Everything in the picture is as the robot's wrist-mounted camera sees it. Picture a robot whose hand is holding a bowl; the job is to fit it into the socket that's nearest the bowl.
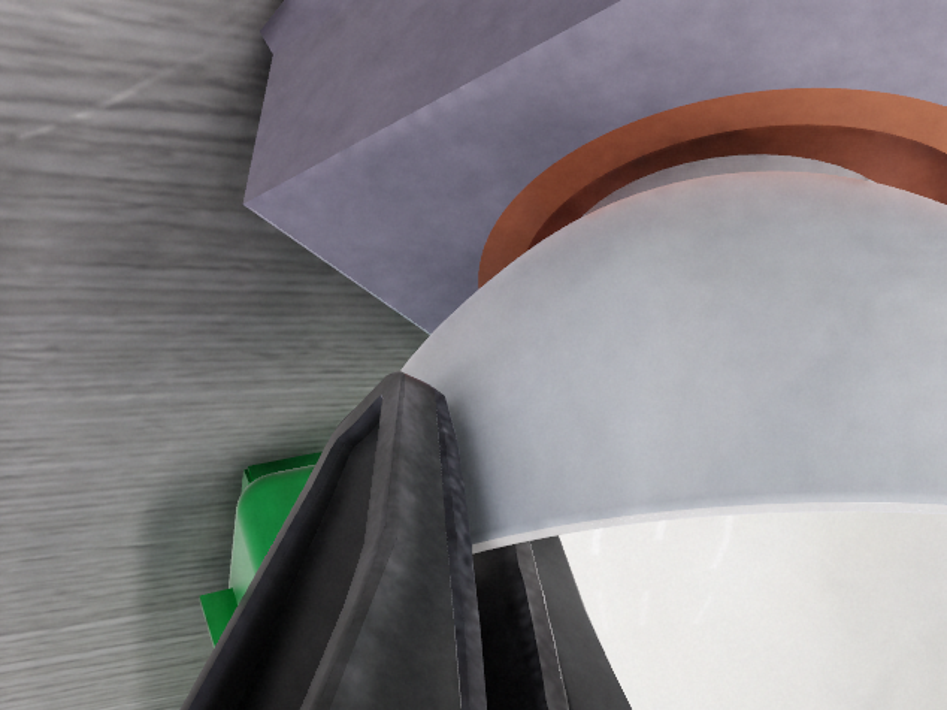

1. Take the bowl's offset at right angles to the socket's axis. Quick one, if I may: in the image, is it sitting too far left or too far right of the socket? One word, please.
left

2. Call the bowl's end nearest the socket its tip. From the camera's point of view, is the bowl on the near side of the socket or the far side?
The near side.
